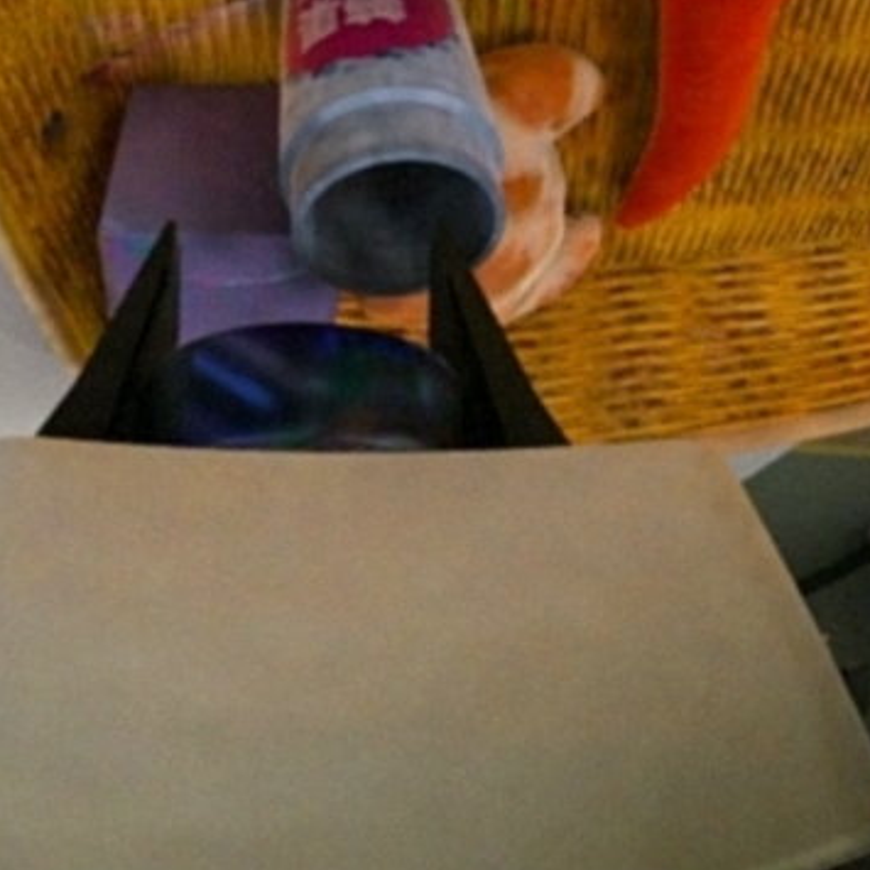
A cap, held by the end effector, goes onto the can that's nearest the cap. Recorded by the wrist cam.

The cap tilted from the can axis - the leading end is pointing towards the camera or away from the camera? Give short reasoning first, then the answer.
If it were straight, the cap would be seen about 60° from end-on
It's seen about 64° from end-on
Its back end leans 64 - 60 = 4° away from the camera, so its leading end points towards the camera
So: towards
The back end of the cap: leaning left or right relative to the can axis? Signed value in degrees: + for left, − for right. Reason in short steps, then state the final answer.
Leading end at [303, 399]
10 mm back along its center line: [302, 456]
If it were straight, that would be at [304, 455]
The difference has a component of 1.7 px left
At about 6.55 px/mm, that's 1.7 / 6.55 = 0.3 mm
Its back end leans asin(0.3 / 10) = 2° that way, so its leading end points right
So: 2
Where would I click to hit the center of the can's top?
[399, 231]
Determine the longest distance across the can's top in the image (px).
217 px
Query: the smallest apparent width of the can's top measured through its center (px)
144 px
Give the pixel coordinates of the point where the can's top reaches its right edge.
[507, 223]
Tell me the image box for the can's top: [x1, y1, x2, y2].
[291, 151, 507, 297]
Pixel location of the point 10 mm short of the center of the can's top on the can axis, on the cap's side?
[404, 274]
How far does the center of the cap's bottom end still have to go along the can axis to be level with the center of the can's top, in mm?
33.0 mm
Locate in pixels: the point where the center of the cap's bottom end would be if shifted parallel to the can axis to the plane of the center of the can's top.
[302, 243]
